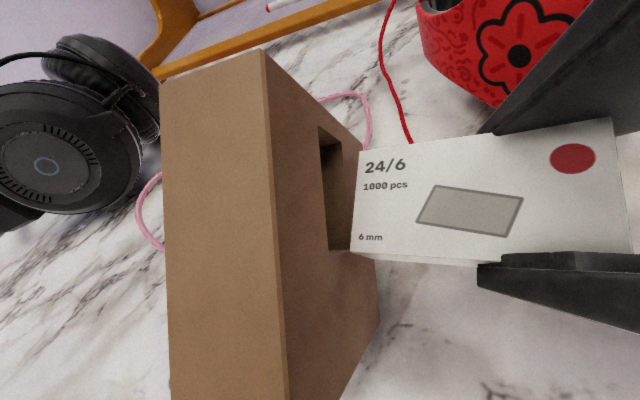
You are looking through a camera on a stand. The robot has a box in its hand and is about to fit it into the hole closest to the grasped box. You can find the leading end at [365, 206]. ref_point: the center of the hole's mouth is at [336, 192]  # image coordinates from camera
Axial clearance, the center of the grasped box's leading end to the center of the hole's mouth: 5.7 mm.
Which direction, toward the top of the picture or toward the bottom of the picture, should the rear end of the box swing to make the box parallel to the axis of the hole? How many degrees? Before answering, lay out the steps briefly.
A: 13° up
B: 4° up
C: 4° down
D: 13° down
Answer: Leading end at [365, 206]
50 mm back along its center line: [581, 200]
If it were straight, that would be at [566, 184]
The difference has a component of 14.8 px toward the bottom of the picture
At about 4.37 px/mm, that's 14.8 / 4.37 = 3.4 mm
Its rear end leans asin(3.4 / 50) = 4° that way, so its leading end points toward the top of the picture
Answer: B
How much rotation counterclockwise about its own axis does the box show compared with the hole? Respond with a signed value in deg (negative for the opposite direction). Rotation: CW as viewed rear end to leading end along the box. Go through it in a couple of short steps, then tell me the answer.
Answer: Across its leading end, its midline runs from [360, 255] to [369, 161]
Matched to the hole, that would run from [366, 255] to [364, 157]
So it's rolled about 15° clockwise
Answer: -15
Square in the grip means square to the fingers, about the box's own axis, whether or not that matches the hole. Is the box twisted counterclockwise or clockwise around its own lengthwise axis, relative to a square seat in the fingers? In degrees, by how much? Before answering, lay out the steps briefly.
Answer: Across its leading end, its midline runs from [360, 255] to [369, 161]
Square in the fingers, that would run from [361, 255] to [368, 160]
So it's rolled about 2° clockwise
Answer: 2° clockwise
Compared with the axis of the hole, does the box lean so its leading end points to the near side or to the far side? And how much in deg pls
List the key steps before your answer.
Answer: If it were straight, the box would be seen about 77° from end-on
It's seen about 66° from end-on
Its rear end leans 77 - 66 = 11° to the near side, so its leading end points to the far side
Answer: 11° to the far side
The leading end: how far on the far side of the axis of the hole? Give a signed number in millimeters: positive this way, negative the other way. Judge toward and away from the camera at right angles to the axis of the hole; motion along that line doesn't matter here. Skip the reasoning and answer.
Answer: 9.4
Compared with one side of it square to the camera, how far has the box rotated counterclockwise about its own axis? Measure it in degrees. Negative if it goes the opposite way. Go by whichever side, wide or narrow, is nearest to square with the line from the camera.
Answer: -16
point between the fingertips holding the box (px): [471, 200]
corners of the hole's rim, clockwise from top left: [317, 124], [341, 142], [351, 249], [329, 258]
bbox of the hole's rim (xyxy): [317, 124, 351, 258]
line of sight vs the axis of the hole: 71°
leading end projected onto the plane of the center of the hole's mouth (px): [347, 208]
